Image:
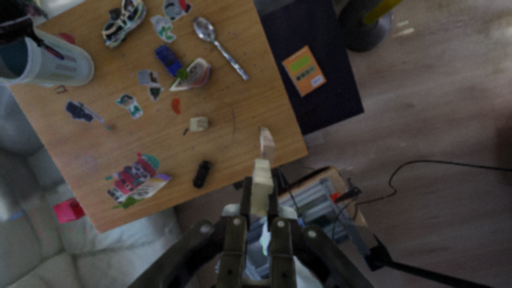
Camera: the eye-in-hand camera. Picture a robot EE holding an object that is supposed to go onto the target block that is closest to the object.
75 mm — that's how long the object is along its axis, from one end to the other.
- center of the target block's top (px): (268, 155)
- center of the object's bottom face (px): (260, 169)
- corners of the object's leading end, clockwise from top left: (255, 158), (268, 160), (264, 181), (251, 179)
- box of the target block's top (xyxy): [261, 144, 275, 165]
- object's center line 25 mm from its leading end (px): (260, 177)
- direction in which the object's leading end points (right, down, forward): [0.02, -0.17, 0.99]
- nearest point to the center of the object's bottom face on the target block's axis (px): (268, 160)
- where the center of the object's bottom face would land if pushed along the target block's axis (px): (260, 163)
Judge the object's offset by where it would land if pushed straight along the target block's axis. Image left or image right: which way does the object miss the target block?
Image left
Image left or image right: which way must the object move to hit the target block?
Image right
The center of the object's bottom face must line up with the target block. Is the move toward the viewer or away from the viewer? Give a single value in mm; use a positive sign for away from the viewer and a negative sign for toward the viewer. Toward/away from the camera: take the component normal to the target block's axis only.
-9.8
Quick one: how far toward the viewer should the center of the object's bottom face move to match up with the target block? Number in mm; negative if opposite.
9.8
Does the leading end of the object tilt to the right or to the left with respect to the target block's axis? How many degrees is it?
0.5° left
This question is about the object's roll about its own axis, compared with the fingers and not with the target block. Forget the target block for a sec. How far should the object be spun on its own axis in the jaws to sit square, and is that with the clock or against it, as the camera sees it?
6.9 degrees against the clock
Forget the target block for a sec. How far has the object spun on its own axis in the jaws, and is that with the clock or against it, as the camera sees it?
6.9 degrees with the clock
